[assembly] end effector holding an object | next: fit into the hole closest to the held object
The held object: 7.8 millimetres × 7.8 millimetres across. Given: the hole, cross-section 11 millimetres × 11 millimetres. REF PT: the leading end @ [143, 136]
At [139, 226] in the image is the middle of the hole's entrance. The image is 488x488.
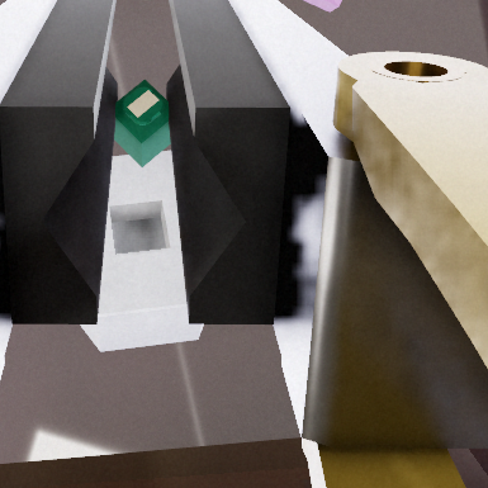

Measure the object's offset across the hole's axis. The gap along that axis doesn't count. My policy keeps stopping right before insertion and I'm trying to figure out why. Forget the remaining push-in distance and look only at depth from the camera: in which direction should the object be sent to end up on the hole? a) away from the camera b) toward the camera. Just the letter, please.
a
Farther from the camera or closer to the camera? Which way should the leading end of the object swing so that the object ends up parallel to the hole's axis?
Closer
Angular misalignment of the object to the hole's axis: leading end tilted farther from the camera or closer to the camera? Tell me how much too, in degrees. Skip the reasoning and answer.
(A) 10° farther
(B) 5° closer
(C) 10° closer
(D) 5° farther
A
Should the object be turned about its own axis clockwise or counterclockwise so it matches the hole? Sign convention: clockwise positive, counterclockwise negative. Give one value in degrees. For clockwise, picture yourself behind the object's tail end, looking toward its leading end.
35
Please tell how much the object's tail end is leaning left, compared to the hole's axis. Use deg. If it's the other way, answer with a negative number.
1
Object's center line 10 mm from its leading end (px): [143, 109]
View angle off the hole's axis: 28°
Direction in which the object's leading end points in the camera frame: [0.01, 0.40, 0.92]
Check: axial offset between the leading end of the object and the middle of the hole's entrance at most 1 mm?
No
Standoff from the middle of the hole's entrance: 34 mm
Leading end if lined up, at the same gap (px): [141, 128]
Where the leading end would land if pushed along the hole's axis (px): [140, 234]
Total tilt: 10°
